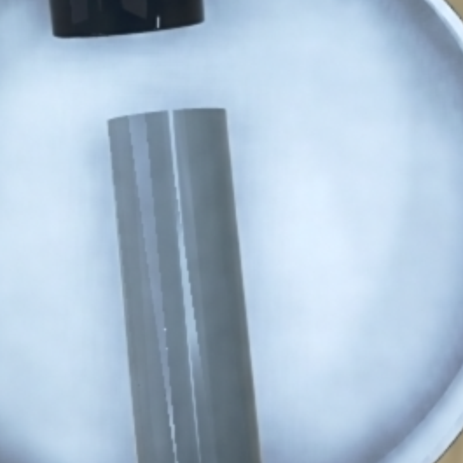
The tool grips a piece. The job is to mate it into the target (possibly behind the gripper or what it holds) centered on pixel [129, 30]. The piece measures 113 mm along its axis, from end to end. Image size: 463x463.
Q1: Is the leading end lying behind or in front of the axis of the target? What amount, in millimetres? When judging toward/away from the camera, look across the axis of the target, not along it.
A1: Can't tell exactly from this view: probably between 15.0 mm in front and 1.0 mm in front. A closer look or another angle would help.

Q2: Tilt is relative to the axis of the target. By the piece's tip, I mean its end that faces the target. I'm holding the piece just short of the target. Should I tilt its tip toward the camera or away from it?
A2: Toward the camera.

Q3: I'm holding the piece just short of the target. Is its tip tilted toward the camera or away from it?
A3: Away from the camera.
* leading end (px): (166, 115)
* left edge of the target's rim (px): (64, 37)
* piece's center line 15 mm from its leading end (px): (185, 321)
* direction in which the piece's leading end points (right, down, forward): [-0.10, -0.99, 0.12]
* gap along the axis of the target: 6.1 mm
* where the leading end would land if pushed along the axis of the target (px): (158, 33)
